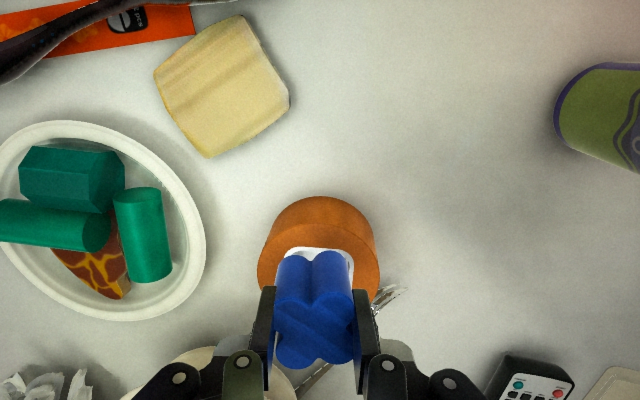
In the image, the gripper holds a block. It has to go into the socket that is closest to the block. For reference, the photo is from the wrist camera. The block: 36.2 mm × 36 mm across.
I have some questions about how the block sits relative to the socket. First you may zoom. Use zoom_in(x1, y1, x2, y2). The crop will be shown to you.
zoom_in(170, 120, 420, 370)
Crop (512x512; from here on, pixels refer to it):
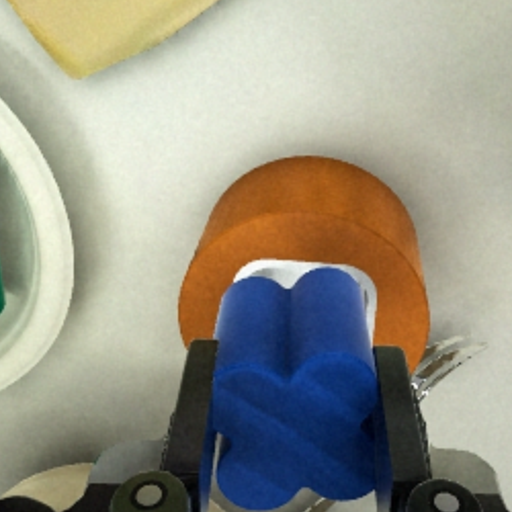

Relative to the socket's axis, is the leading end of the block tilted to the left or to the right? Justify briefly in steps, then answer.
Leading end at [296, 334]
30 mm back along its center line: [295, 408]
If it were straight, that would be at [285, 418]
The difference has a component of 8.4 px to the right
At about 4.63 px/mm, that's 8.4 / 4.63 = 1.8 mm
Its rear end leans asin(1.8 / 30) = 3° that way, so its leading end points to the left
So: Left

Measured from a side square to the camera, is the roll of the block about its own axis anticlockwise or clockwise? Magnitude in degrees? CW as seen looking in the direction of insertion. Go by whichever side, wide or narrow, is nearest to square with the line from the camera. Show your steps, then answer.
Across its leading end, its midline runs from [226, 343] to [366, 325]
Square to the camera, that would run from [225, 333] to [366, 334]
So it's rolled about 9° anticlockwise
So: Anticlockwise, 9°

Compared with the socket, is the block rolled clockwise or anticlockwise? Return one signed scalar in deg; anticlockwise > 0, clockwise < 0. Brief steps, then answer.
Across its leading end, its midline runs from [226, 343] to [366, 325]
Matched to the socket, that would run from [225, 331] to [366, 337]
So it's rolled about 11° anticlockwise
So: 11

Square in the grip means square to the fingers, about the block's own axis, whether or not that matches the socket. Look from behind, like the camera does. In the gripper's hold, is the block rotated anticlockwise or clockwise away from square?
It's rotated anticlockwise by 11 degrees.

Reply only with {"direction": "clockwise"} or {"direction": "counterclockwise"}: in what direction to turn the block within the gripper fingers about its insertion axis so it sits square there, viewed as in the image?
{"direction": "clockwise"}

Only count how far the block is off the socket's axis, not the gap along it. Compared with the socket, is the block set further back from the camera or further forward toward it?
Further forward

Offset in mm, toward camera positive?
16.1 mm

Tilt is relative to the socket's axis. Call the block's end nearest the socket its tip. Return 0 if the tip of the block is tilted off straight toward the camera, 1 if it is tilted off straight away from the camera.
1

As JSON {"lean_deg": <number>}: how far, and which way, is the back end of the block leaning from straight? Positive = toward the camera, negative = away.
{"lean_deg": 6}

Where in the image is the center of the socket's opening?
[302, 324]

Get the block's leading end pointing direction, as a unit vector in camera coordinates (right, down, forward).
[-0.01, -0.30, 0.95]

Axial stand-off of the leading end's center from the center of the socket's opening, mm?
27.3 mm

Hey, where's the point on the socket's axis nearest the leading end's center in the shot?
[295, 385]

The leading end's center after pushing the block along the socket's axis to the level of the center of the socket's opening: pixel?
[303, 277]
